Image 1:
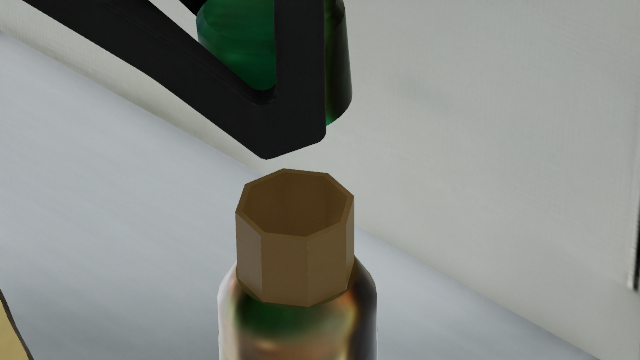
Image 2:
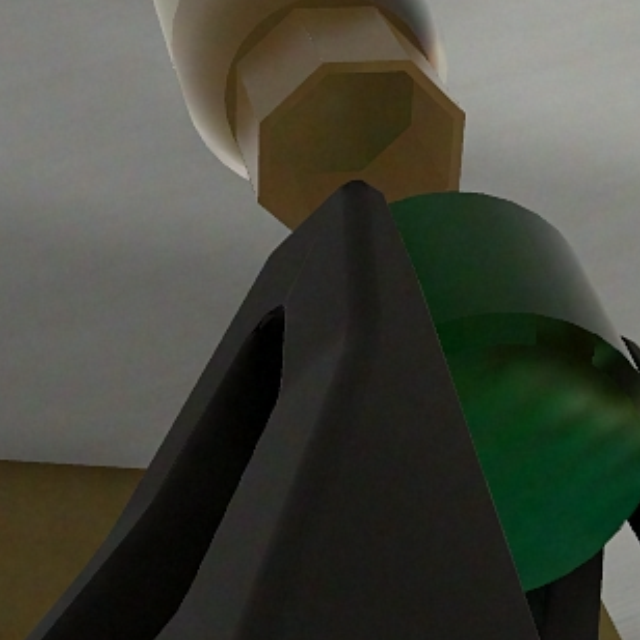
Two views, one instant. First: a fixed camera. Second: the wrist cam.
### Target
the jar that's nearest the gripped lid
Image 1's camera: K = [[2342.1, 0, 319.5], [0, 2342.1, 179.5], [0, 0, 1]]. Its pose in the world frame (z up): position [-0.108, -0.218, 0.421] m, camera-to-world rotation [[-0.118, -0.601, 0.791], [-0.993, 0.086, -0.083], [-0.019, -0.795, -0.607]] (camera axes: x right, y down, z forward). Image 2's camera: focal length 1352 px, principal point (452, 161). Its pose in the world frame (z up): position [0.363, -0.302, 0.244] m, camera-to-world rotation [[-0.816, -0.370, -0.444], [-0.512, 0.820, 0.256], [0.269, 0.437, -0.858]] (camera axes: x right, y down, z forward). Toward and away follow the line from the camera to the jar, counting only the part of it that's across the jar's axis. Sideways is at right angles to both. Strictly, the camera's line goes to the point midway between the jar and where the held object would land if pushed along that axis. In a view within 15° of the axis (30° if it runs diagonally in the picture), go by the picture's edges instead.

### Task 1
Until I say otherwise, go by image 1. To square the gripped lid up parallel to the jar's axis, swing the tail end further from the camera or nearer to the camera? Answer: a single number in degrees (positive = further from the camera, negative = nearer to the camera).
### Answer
-4

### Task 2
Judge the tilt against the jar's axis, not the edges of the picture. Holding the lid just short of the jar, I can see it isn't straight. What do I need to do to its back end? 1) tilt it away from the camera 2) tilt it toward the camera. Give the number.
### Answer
2

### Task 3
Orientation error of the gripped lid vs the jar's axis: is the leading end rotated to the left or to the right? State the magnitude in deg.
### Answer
right, 3 deg

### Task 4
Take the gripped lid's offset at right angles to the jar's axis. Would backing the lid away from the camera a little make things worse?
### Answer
No

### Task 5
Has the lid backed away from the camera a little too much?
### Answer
No
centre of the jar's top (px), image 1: (294, 203)
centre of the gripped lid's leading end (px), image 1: (279, 98)
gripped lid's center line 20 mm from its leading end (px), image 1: (271, 17)
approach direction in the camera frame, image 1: [0.02, 0.79, 0.61]
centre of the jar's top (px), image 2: (362, 159)
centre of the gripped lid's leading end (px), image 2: (443, 328)
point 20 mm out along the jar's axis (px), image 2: (402, 240)
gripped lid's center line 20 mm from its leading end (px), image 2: (483, 454)
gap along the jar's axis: 31.2 mm
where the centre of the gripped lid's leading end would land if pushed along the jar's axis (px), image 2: (375, 189)
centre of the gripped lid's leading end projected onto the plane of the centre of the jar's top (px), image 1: (283, 214)
